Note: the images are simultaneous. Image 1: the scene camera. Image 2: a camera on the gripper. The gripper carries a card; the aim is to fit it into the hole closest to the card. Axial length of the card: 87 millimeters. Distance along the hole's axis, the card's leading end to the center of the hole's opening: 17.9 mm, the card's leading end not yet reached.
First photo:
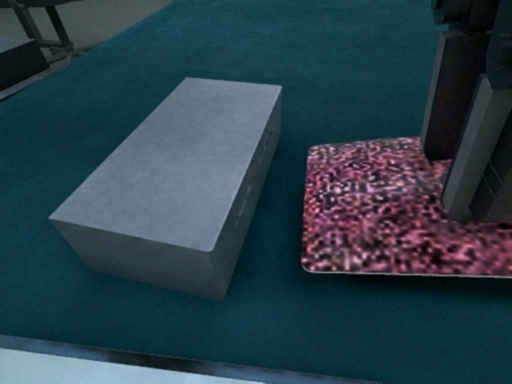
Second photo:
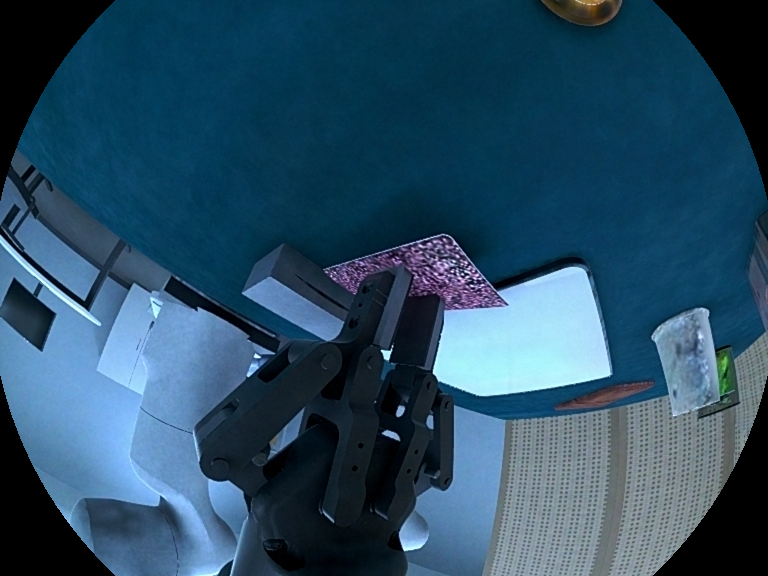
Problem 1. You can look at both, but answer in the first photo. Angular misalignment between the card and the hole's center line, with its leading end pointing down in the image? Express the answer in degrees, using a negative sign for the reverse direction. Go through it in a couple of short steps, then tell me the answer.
Leading end at (305, 194)
30 mm back along its center line: (404, 189)
If it were straight, that would be at (401, 209)
The difference has a component of 20.1 px up in the image
At about 3.26 px/mm, that's 20.1 / 3.26 = 6.2 mm
Its rear end leans asin(6.2 / 30) = 12° that way, so its leading end points down in the image
Answer: 12
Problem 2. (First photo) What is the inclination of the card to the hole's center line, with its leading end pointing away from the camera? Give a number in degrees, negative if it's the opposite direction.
4
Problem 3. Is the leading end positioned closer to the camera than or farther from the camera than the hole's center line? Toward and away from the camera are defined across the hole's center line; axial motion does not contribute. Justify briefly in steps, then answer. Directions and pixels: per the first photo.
The first photo: leading end at (305, 194), hole at (258, 165)
The second photo: leading end at (357, 294), hole at (329, 298)
Let g be the gap along the axis, d the offset away from the first photo's camera, and s the offset downward in the first photo
s ≈ 7.2 mm
In the first photo it looks 16.8 mm out along the axis: 0.98 g + 0.2 d - 0.01 s = 16.8
In the second photo it looks 2.6 mm across the axis (down is positive): -1.0 d - 0.09 s = 2.6
Solving: g = 17.9 mm, d = -3.2 mm
Answer: Closer
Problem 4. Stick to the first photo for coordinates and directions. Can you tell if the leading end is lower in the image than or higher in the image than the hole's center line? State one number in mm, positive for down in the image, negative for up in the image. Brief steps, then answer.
Leading end at (305, 194), hole at (258, 165)
Gap along the axis ≈ 17.9 mm
Pushed straight in, it lands at (253, 185)
Its miss has a component of 20.8 px down in the image
Scale that way ≈ 2.88 px/mm
Offset = 20.8 / 2.88 = 7.2 mm
Answer: 7.2
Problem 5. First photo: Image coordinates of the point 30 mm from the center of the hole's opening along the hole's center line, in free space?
(345, 178)
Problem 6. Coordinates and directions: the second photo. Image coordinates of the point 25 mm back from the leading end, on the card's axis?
(383, 291)
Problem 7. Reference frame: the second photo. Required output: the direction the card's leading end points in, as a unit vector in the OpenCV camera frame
[-0.66, 0.10, 0.74]
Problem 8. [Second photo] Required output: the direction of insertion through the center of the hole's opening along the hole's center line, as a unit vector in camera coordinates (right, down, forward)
[-0.76, 0.23, 0.60]
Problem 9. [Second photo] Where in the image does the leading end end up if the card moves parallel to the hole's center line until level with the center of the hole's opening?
(338, 300)
